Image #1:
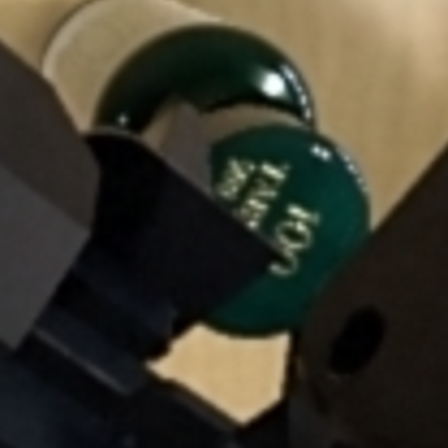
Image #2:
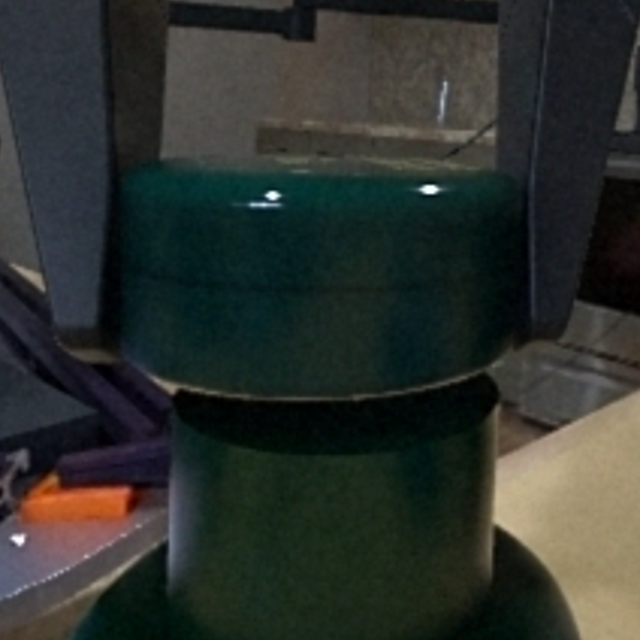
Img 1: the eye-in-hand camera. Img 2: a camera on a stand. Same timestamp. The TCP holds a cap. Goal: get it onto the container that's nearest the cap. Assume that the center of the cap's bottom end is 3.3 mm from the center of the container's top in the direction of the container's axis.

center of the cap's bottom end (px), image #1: (238, 208)
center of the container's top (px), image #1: (247, 173)
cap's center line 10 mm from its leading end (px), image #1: (256, 224)
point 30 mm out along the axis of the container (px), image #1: (306, 217)
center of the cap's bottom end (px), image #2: (328, 336)
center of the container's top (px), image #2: (342, 386)
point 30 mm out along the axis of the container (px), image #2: (354, 79)
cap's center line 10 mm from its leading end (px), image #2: (330, 241)
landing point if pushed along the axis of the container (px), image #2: (327, 366)
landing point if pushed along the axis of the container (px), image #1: (233, 203)

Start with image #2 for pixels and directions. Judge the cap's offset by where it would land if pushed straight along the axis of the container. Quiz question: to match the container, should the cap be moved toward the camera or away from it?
Toward it

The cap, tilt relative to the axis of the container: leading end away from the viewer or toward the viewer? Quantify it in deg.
1° toward

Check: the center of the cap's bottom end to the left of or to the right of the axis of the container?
left

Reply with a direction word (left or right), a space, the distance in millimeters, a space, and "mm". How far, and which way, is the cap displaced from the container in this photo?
left 2 mm
